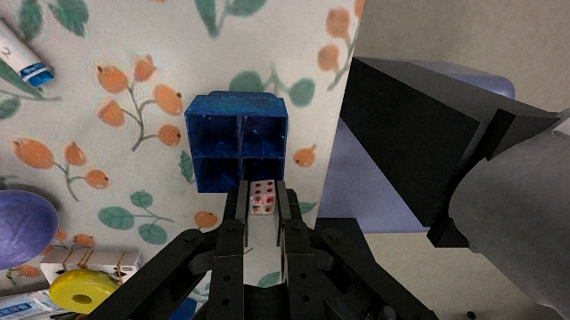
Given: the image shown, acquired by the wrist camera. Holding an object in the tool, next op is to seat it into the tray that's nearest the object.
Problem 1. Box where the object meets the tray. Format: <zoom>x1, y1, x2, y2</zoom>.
<zoom>190, 130, 290, 230</zoom>
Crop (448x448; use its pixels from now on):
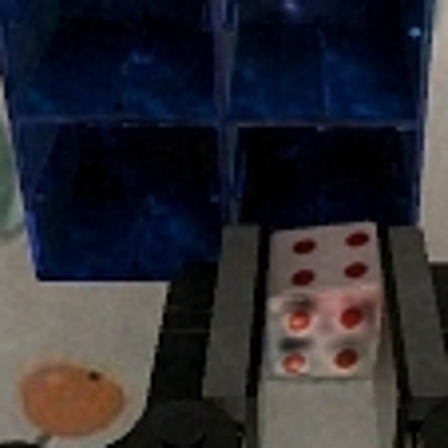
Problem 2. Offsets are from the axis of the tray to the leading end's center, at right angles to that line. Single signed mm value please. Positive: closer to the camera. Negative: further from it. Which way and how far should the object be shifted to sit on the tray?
2.2
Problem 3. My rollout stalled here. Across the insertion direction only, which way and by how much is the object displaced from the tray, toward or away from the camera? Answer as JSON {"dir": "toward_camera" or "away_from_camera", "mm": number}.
{"dir": "away_from_camera", "mm": 2.2}
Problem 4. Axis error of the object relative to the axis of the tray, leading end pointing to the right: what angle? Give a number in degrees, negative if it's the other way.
-0.3
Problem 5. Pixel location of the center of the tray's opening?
[320, 205]
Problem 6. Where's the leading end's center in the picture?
[322, 262]
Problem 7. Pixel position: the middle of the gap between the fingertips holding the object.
[322, 305]
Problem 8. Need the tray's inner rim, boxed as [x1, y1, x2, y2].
[226, 126, 416, 277]
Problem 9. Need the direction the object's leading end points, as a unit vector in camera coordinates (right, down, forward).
[-0.10, -0.53, 0.84]
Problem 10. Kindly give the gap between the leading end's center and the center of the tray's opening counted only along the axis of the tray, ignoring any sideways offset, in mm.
11.9 mm
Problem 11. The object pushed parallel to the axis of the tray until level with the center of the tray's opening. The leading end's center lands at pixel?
[321, 216]
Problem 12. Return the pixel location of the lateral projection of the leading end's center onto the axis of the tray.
[321, 250]
